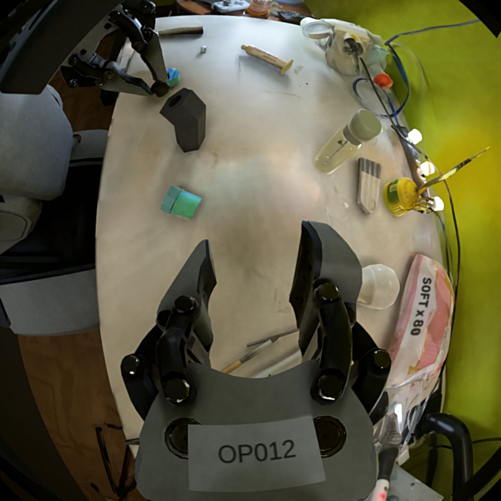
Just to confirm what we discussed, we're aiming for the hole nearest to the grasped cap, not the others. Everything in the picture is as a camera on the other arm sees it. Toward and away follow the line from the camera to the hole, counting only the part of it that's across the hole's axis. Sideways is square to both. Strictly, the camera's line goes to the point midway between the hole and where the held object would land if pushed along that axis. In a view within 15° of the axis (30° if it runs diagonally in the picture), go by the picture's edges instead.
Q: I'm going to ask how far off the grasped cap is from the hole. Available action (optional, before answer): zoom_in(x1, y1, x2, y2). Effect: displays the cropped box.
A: zoom_in(100, 40, 200, 140)
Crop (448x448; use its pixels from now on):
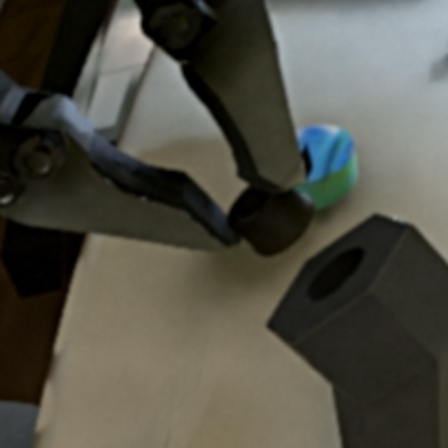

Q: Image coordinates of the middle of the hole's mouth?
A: (334, 274)

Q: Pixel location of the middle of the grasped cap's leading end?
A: (286, 227)

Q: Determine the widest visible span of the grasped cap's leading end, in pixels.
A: 77 px

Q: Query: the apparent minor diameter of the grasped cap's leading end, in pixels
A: 36 px

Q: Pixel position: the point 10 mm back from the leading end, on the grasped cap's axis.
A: (256, 202)

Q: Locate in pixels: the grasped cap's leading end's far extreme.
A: (273, 216)

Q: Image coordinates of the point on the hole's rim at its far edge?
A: (325, 265)

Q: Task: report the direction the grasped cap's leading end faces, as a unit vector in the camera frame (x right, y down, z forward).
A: [0.35, 0.07, 0.93]

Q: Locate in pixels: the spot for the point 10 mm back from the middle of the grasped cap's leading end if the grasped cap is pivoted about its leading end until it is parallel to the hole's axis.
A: (255, 199)

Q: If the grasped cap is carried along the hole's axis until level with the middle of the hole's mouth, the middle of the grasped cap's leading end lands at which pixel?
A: (338, 278)

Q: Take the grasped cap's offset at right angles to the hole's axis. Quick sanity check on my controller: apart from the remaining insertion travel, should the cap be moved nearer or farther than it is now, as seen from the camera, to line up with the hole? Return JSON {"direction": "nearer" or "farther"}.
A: {"direction": "farther"}

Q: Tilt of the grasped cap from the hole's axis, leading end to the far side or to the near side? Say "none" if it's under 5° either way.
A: far side

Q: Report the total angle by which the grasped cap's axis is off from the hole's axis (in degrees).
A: 13°
